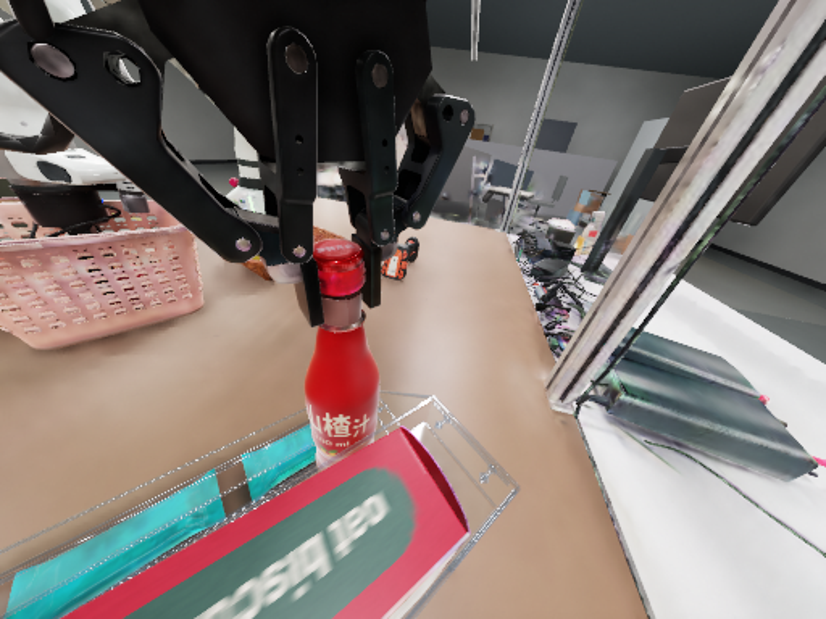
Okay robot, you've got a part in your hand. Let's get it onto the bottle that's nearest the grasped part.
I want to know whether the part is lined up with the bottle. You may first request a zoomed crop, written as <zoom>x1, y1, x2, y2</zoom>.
<zoom>250, 180, 420, 350</zoom>
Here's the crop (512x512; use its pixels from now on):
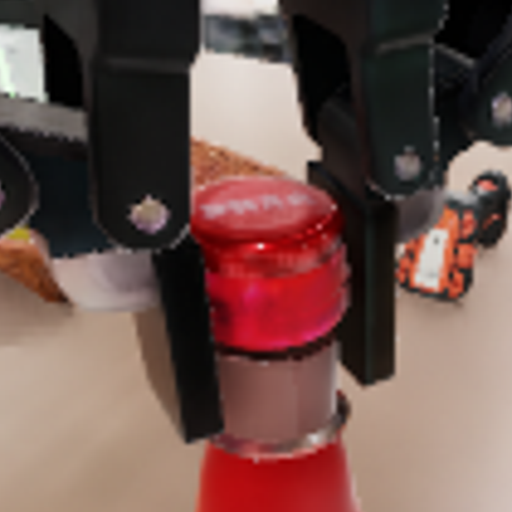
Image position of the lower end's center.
(268, 303)
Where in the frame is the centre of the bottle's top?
(271, 329)
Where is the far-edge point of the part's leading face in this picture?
(266, 263)
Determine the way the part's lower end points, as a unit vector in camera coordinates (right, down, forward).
[-0.10, 0.77, 0.63]
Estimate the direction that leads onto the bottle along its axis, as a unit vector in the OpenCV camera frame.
[-0.13, 0.83, 0.54]
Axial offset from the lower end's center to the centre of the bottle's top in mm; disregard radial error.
4 mm
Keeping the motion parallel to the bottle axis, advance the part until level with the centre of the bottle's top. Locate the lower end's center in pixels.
(268, 324)
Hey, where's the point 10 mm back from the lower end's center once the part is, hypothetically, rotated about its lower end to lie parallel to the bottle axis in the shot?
(266, 251)
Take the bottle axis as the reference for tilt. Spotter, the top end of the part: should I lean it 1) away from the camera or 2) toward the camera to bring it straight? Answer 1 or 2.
1
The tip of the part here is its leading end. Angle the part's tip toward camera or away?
toward
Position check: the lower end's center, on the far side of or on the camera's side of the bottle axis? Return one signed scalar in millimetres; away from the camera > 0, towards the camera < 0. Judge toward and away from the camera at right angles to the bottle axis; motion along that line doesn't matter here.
2
